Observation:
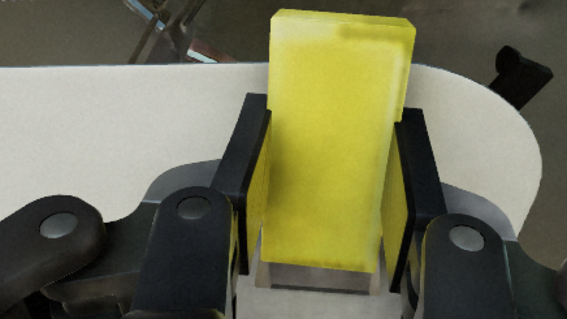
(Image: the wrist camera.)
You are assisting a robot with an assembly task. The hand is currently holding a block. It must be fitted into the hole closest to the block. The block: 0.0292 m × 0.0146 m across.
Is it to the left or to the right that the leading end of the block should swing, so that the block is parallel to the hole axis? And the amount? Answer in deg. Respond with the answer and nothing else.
right, 4.5 degrees
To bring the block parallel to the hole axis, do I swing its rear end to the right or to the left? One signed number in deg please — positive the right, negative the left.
-4.5
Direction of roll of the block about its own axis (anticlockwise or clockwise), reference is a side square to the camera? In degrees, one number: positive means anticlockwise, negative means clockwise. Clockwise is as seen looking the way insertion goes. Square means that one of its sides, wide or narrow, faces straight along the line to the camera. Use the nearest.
1.1
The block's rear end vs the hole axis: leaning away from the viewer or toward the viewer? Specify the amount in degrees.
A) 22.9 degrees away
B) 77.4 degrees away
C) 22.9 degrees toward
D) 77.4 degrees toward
A
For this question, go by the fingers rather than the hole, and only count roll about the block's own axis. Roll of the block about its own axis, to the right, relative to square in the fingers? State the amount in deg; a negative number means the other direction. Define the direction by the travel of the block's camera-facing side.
-0.3
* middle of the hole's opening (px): (318,260)
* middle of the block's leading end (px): (318,251)
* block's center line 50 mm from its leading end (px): (338,65)
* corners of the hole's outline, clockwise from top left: (263,229), (378,236), (380,296), (253,287)
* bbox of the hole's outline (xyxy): [253, 229, 380, 296]
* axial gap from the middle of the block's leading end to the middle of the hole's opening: 4.5 mm
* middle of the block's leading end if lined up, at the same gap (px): (318,252)
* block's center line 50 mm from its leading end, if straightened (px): (319,108)
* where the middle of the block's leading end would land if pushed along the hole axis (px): (318,260)
